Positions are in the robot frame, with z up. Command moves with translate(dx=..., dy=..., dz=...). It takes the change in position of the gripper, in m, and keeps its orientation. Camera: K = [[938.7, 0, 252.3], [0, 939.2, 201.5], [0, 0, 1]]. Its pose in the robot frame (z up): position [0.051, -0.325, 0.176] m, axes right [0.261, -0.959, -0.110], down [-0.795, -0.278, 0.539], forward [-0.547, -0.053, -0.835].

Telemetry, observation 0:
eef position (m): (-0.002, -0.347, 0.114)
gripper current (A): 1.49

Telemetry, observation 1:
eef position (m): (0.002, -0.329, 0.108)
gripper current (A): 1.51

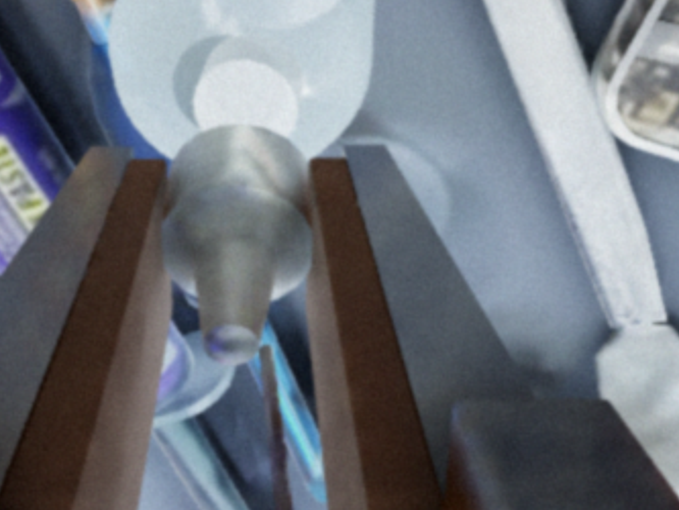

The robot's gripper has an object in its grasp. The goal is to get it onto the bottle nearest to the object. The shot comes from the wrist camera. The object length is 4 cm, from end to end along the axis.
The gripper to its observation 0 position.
translate(dx=-0.004, dy=-0.018, dz=0.006)
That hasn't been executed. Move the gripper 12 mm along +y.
translate(dx=0.000, dy=0.012, dz=0.000)
